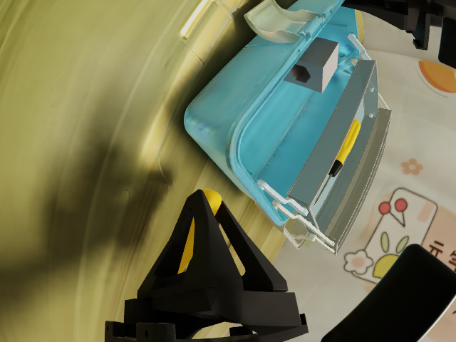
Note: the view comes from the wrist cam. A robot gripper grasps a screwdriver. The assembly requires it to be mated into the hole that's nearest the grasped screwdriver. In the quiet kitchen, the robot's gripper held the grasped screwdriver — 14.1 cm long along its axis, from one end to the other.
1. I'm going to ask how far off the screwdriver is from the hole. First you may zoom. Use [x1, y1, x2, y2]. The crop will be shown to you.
[130, 0, 390, 260]
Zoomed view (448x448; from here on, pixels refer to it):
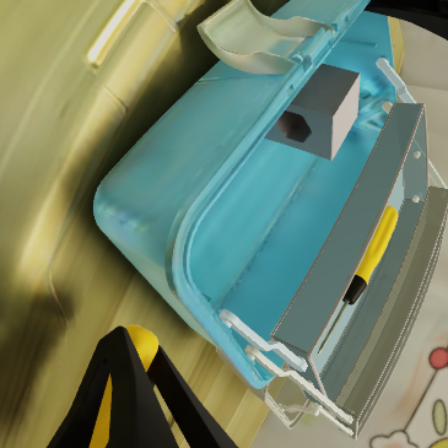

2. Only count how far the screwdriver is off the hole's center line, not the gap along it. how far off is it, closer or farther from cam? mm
closer, 9 mm

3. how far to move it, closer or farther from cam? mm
farther, 9 mm

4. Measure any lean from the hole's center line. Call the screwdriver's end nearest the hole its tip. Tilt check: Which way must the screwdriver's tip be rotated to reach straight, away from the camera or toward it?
The tip must be rotated 2.6° away from the camera.

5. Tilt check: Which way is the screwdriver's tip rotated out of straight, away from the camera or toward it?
The tip is rotated 2.6° toward the camera.

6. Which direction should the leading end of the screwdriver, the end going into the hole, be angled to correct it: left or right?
right

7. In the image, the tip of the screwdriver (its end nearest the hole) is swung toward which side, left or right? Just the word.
left

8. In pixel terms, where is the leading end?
x=145, y=328

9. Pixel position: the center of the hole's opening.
x=293, y=126

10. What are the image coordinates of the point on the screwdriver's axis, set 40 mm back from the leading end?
x=101, y=412

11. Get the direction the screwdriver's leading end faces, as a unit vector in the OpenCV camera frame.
[0.46, -0.88, 0.13]

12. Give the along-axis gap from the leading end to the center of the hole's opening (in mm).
139 mm

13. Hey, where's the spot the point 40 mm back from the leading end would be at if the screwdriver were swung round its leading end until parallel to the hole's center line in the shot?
x=89, y=406

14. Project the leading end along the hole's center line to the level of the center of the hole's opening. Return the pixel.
x=298, y=117

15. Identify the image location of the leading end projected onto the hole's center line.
x=146, y=330
